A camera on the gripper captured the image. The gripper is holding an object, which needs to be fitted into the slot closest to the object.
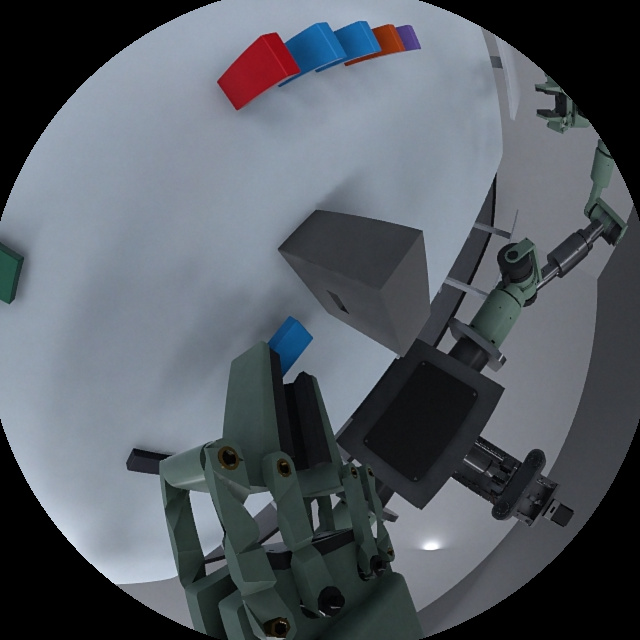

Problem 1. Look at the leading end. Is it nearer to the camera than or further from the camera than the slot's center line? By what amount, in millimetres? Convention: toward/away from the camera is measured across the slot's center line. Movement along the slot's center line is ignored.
Unclear from this view: somewhere between 13 mm nearer and 2 mm nearer. I'd look again from closer, or from another side.
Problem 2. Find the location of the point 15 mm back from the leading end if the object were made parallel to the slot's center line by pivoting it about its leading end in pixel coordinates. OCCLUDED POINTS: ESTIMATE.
(285, 348)
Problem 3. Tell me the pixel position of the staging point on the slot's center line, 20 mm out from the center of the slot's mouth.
(317, 328)
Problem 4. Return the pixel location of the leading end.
(302, 327)
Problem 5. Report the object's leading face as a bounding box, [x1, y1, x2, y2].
[289, 314, 314, 338]
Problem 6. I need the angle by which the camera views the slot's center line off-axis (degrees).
76°
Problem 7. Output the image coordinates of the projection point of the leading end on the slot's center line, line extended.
(311, 335)
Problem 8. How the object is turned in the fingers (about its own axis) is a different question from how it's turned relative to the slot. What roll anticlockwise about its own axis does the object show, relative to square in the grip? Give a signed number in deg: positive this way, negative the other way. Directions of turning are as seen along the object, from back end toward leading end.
-12
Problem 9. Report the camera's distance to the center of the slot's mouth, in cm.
13.8 cm
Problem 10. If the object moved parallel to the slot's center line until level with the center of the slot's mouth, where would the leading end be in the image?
(330, 292)
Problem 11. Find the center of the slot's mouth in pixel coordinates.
(338, 302)
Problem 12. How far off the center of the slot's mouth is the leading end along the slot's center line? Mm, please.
25 mm
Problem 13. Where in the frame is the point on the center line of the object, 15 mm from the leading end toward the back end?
(285, 348)
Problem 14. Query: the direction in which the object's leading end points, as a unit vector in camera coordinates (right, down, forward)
[0.60, -0.77, 0.21]
